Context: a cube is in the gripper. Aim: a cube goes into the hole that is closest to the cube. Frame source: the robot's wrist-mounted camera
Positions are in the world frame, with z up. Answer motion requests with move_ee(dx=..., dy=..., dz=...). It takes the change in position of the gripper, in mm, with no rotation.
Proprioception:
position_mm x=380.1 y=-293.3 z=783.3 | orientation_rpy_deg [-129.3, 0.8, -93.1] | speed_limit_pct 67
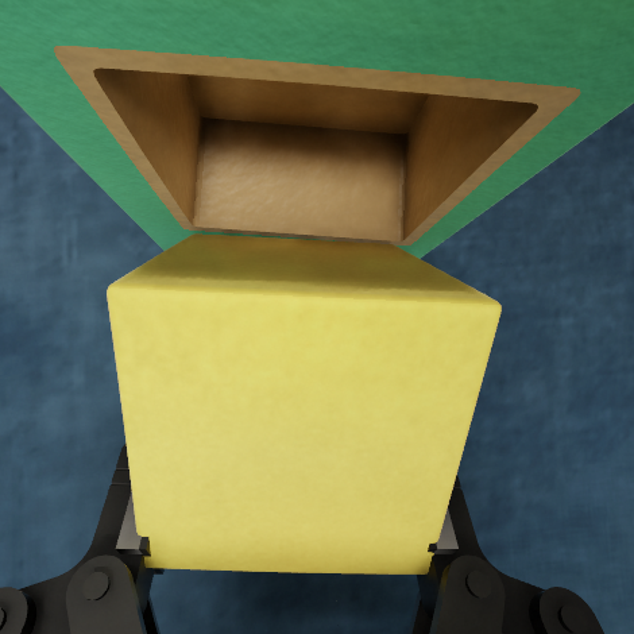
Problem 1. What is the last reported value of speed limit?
67%
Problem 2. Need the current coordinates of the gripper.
x=380.1 y=-293.3 z=783.3
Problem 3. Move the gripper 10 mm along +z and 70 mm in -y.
move_ee(dx=0.0, dy=-70.0, dz=10.0)
